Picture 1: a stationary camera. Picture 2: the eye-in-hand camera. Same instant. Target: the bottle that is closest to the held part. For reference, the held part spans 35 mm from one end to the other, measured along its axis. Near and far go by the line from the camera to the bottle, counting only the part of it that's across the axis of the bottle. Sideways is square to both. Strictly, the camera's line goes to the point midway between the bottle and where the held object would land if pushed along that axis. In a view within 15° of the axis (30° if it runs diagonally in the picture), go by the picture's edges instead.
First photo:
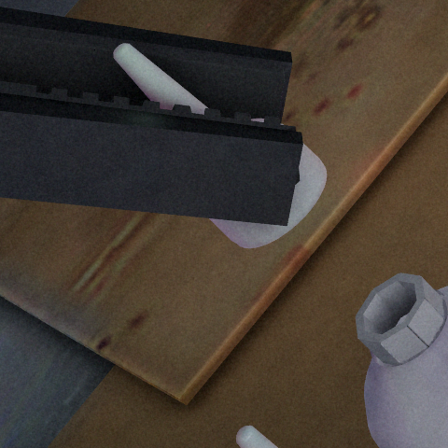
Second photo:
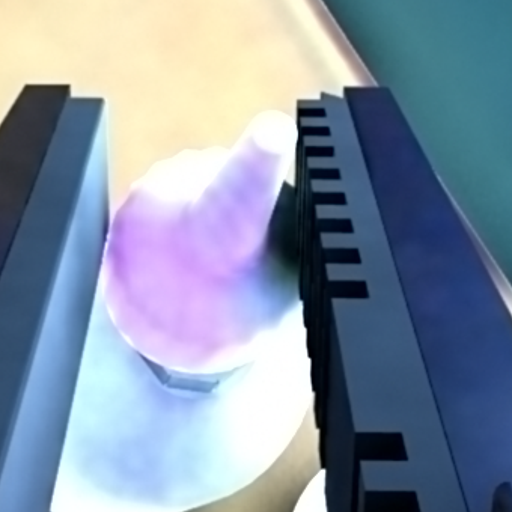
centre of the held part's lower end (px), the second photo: [197, 277]
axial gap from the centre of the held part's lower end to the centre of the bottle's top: 22.8 mm
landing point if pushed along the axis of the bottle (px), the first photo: [377, 302]
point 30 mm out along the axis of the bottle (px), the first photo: [263, 177]
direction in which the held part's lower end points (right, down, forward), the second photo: [-0.12, 0.39, 0.91]
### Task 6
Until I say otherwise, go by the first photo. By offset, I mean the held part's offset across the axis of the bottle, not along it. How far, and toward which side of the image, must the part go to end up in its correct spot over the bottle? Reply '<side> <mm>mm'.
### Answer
right 0.8mm
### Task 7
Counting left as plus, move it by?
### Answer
-0.8 mm
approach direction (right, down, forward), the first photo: [0.55, 0.62, 0.56]
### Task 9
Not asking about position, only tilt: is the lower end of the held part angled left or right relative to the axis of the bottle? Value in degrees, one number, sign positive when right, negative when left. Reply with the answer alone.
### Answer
1
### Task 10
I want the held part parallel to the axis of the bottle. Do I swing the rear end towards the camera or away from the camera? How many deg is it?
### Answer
1° away
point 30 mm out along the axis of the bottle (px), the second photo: [239, 234]
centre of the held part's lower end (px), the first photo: [282, 206]
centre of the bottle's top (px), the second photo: [200, 320]
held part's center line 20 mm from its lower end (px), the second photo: [230, 205]
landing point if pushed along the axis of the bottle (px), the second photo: [174, 335]
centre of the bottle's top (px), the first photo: [389, 306]
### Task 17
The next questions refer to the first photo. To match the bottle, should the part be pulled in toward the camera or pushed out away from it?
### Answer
Pulled in
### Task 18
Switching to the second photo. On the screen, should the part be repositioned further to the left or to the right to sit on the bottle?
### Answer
It should be repositioned further to the right.
